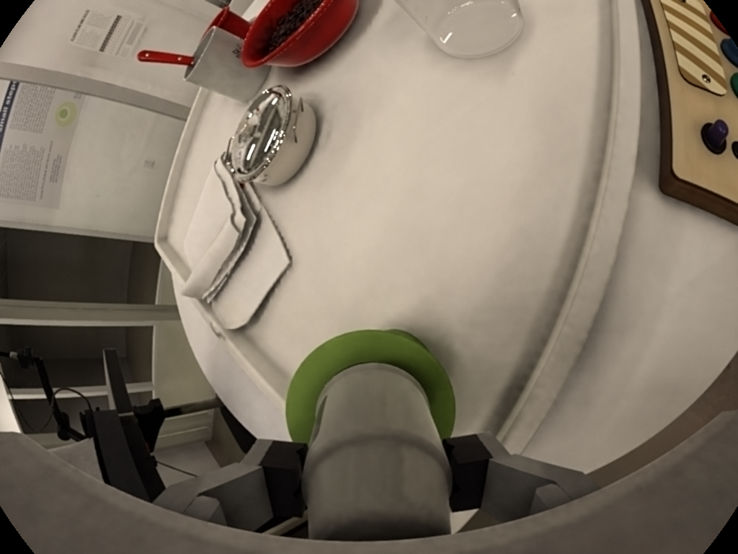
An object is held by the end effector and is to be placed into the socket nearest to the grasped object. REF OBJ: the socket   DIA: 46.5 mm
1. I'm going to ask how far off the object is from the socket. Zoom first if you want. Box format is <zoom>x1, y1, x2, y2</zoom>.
<zoom>260, 234, 580, 554</zoom>
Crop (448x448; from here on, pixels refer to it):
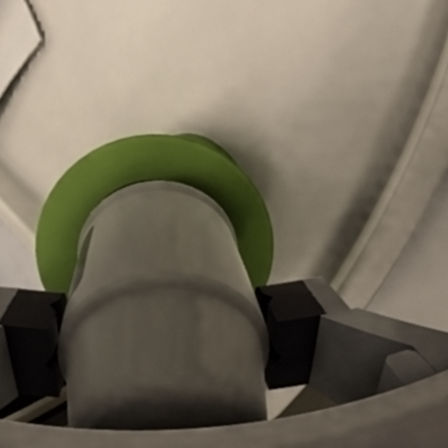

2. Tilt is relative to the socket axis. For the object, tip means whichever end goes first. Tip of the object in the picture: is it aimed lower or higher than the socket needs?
higher

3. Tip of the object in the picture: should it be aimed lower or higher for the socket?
lower

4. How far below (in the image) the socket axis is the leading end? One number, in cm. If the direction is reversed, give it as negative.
-0.14

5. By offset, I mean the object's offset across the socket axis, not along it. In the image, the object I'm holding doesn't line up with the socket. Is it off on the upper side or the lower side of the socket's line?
upper

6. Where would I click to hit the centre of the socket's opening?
[154, 253]

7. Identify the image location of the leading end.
[157, 254]

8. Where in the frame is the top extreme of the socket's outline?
[154, 179]

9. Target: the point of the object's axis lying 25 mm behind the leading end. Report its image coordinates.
[160, 297]

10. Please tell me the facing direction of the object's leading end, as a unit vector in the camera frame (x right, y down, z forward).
[-0.01, 0.03, 1.00]

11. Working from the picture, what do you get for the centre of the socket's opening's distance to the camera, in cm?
13.2 cm

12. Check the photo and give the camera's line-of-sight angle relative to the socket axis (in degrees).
12.9°

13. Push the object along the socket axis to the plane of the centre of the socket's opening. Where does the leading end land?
[157, 249]

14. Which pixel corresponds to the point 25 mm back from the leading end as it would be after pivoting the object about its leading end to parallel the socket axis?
[159, 278]
